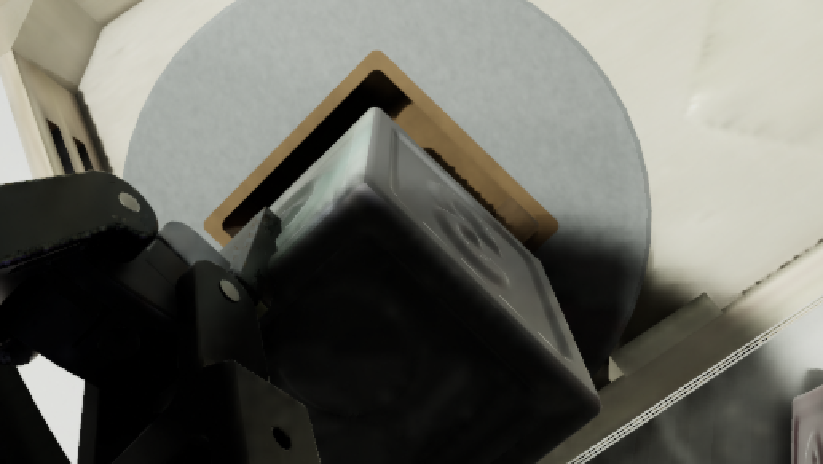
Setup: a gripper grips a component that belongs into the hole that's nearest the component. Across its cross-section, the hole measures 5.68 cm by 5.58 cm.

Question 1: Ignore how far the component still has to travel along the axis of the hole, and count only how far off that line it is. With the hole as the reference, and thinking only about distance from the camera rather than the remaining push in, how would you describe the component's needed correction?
Closer to the camera
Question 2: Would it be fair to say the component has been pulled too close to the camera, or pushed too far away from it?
pushed
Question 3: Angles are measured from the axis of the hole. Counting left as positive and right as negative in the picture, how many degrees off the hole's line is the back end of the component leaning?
2°
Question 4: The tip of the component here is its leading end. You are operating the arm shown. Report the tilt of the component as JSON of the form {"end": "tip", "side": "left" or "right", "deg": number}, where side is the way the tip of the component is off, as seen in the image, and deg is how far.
{"end": "tip", "side": "right", "deg": 2}
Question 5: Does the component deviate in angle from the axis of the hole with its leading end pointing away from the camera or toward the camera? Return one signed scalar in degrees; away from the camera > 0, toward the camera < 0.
-2
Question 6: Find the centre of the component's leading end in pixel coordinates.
x=376, y=260
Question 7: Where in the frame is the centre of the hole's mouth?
x=376, y=225
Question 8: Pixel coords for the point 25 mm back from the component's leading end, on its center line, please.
x=372, y=313
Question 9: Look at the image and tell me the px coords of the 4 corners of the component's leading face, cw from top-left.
x=218, y=256, x=375, y=101, x=543, y=263, x=376, y=407
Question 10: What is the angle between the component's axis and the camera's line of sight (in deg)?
25 degrees
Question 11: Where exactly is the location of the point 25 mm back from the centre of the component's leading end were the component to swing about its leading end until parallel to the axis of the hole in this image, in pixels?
x=377, y=308
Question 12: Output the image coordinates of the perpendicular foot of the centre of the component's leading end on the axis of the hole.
x=377, y=240
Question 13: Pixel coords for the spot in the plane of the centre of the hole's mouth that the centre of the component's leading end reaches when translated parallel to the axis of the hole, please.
x=375, y=244
